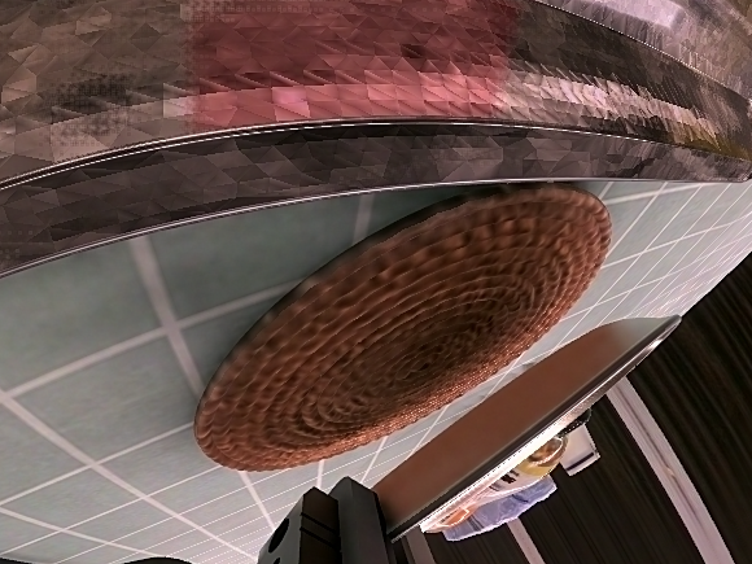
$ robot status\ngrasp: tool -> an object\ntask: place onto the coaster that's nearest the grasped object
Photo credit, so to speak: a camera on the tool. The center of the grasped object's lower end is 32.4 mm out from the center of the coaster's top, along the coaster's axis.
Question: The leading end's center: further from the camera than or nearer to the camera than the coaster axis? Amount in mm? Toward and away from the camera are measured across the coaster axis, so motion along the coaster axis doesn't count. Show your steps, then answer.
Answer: Leading end at (468, 445), coaster at (427, 364)
Gap along the axis ≈ 32.4 mm
Pushed straight on, it lands at (416, 356)
Its miss has a component of 13.0 px nearer to the camera
Scale that way ≈ 0.93 px/mm
Offset = 13.0 / 0.93 = 14.0 mm
Final answer: Nearer, 14.0 mm
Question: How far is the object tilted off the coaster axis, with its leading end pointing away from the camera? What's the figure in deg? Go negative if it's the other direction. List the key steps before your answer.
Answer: If it were straight, the object would be seen about 84° from end-on
It's seen about 84° from end-on
Its back end leans 84 - 84 = 0°
Final answer: 0
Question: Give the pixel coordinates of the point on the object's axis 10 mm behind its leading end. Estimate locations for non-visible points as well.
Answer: (488, 472)
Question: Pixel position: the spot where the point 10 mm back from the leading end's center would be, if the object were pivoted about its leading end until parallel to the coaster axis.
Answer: (485, 474)
